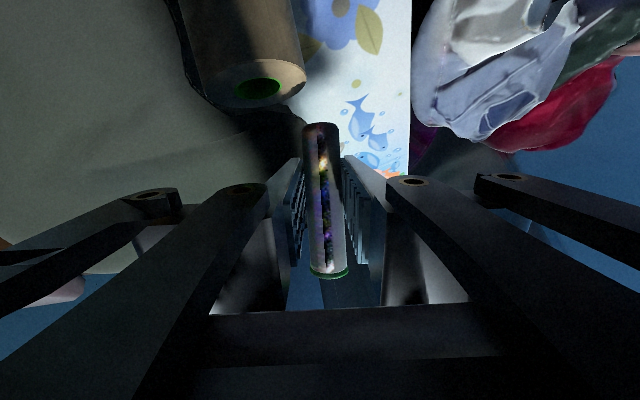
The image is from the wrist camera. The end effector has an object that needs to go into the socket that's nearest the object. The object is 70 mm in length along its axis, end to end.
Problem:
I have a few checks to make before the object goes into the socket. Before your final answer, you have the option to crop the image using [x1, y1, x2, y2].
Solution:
[170, 50, 440, 320]
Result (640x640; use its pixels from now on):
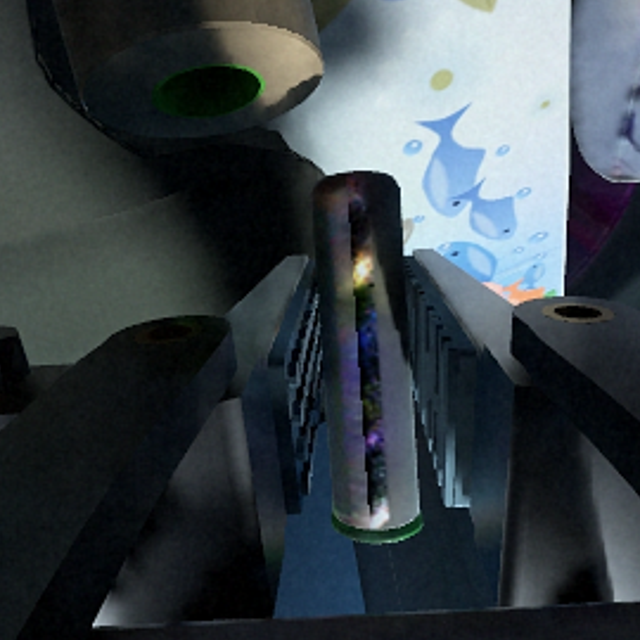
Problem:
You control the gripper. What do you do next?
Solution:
Tilt the object's rear end 9.9 degrees to the right and 3.1 degrees further from the camera, pivoting on its leading end. Shift the object 23.0 mm to the left and 3.2 mm nearer to the camera. Then guide it straight in.
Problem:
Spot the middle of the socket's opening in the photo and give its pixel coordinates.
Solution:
[210, 94]
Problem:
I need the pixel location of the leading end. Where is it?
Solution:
[354, 183]
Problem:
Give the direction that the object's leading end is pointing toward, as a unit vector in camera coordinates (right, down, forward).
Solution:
[-0.05, -1.00, -0.07]
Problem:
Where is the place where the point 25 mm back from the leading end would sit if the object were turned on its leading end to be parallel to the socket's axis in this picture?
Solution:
[381, 307]
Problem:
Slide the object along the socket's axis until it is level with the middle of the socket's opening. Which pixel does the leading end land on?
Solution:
[331, 76]
